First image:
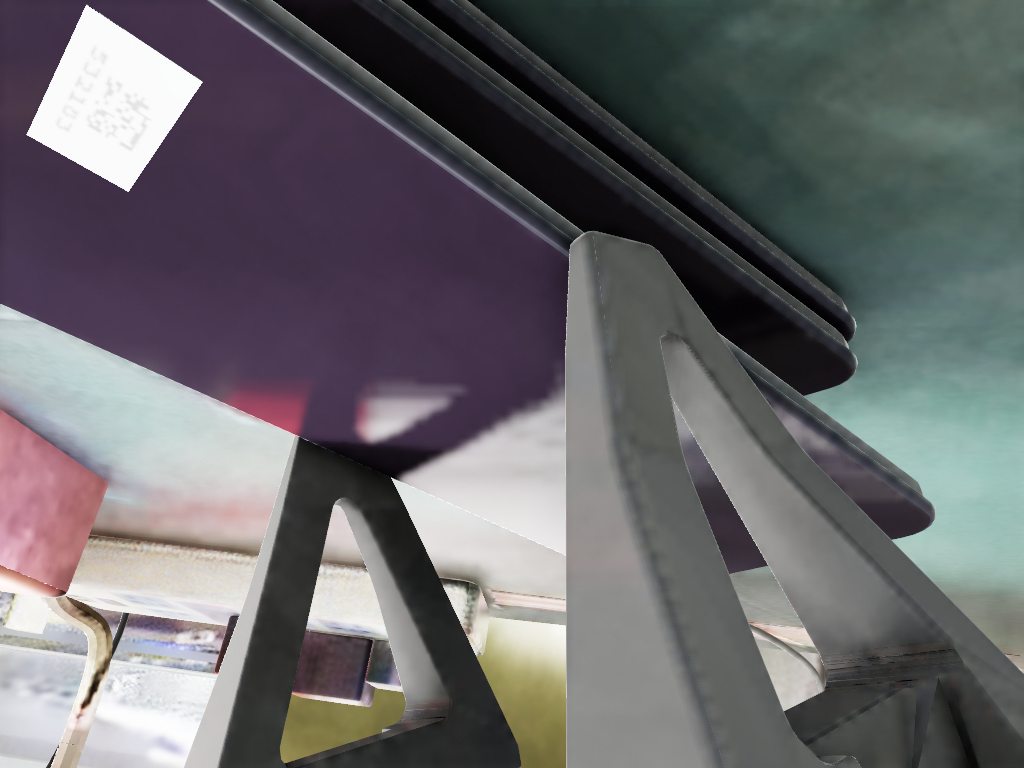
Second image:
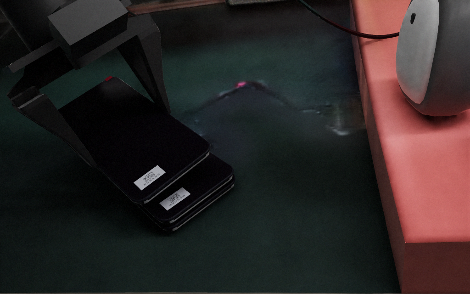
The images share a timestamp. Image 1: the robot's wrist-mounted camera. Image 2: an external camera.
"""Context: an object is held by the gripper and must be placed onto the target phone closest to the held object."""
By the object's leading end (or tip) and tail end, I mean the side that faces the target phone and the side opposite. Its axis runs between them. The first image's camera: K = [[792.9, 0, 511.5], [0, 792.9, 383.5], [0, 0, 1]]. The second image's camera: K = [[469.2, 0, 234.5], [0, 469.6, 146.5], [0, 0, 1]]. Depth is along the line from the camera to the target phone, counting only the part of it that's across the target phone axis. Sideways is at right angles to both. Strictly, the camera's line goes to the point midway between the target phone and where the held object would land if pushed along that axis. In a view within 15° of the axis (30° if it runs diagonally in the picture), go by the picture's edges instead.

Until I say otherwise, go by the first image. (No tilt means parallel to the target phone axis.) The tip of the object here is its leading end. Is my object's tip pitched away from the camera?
Yes.

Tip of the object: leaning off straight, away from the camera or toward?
Away

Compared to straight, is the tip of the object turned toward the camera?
No

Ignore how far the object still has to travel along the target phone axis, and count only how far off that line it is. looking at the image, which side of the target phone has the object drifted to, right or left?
right
